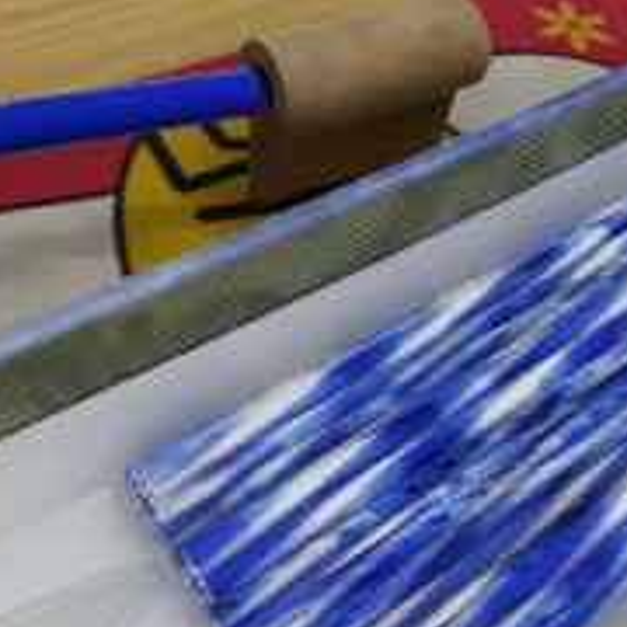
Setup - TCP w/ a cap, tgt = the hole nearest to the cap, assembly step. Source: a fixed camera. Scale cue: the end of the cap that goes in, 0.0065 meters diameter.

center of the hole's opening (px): (261, 91)
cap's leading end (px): (252, 91)
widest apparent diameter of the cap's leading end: 48 px
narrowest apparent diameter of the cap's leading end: 21 px
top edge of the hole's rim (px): (254, 63)
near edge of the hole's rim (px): (273, 87)
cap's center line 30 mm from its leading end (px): (36, 124)
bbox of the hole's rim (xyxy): [247, 63, 275, 118]
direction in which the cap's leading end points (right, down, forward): [0.90, -0.14, 0.42]
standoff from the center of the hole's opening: 0.3 cm
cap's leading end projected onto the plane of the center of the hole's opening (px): (273, 85)
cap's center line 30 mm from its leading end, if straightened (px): (40, 146)
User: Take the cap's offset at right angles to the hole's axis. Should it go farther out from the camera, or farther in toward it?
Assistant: Farther out from the camera, 4 mm.
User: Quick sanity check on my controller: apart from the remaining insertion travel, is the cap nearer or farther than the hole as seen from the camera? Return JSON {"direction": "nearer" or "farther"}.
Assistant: {"direction": "nearer"}
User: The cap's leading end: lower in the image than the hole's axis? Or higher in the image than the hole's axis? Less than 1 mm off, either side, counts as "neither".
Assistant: neither
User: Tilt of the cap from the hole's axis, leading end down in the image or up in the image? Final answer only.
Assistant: down
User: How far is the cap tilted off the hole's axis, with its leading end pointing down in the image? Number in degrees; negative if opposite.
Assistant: 5
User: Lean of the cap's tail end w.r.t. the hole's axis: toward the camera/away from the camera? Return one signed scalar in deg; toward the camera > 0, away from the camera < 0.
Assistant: 1
